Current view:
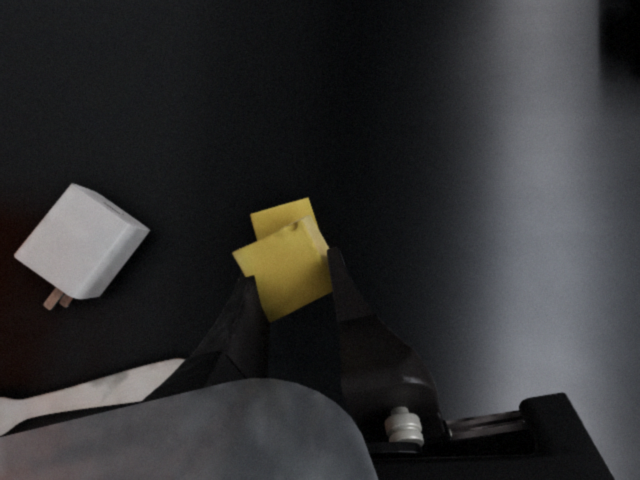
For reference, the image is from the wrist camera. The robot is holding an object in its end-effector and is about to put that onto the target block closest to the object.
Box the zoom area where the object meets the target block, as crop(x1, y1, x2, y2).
crop(210, 160, 400, 350)
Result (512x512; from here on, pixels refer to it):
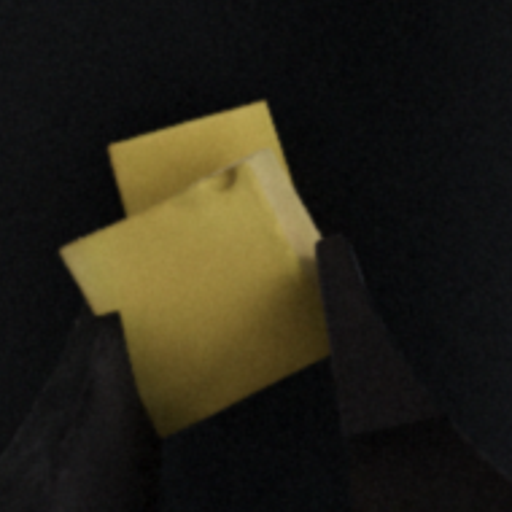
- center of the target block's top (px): (209, 200)
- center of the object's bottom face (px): (237, 264)
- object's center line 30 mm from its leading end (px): (206, 297)
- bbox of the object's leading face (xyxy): [120, 144, 356, 379]
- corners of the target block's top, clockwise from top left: (105, 143), (267, 98), (313, 258), (150, 305)
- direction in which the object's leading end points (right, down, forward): [0.11, -0.12, 0.99]
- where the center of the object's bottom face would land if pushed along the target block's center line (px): (238, 265)
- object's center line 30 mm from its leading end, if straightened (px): (234, 257)
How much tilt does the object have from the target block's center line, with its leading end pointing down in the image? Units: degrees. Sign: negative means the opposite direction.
-12
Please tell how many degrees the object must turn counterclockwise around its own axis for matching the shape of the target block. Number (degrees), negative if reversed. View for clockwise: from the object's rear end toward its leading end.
-12
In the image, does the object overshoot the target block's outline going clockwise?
No.
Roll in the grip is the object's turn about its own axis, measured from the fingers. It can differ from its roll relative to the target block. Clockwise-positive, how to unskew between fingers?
+14°
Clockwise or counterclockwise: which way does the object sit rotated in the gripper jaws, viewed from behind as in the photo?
Counterclockwise
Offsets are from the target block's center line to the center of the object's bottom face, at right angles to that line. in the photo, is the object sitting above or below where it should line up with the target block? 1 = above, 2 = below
2
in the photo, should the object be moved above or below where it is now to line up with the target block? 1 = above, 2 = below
1
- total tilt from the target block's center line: 15°
